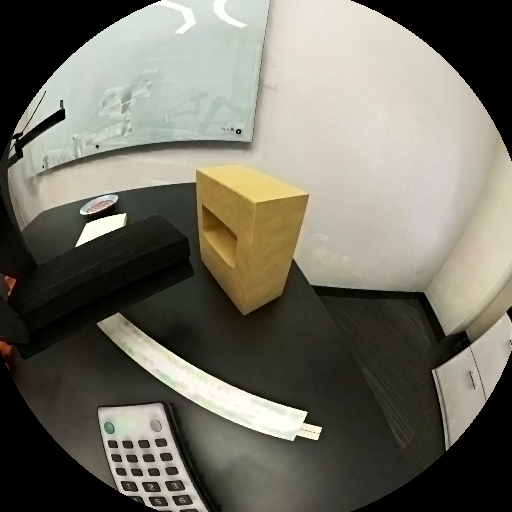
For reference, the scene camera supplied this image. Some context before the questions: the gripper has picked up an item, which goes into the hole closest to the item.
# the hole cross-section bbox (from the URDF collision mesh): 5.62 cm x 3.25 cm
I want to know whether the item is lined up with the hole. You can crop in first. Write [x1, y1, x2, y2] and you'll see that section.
[10, 50, 310, 350]
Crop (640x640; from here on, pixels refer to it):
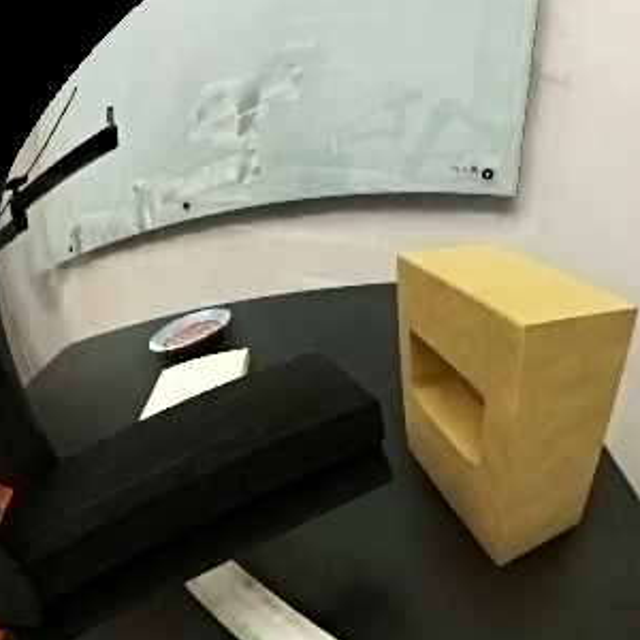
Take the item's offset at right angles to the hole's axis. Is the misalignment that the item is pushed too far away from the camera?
No
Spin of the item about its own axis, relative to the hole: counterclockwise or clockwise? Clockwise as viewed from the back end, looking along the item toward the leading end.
counterclockwise
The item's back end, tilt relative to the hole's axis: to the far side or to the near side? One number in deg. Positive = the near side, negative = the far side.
6
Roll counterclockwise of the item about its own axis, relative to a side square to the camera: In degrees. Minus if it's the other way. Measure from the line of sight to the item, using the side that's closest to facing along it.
-28
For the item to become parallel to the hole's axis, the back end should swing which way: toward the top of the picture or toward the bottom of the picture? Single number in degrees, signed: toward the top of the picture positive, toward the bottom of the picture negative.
3
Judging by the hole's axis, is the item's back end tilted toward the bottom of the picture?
yes
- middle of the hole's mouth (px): (441, 395)
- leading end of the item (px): (353, 411)
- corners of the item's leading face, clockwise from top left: (319, 346), (382, 397), (400, 491), (334, 420)
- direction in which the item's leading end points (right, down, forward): [0.72, -0.36, 0.59]
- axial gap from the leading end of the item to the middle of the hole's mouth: 33.7 mm
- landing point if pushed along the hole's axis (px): (447, 383)
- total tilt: 7°
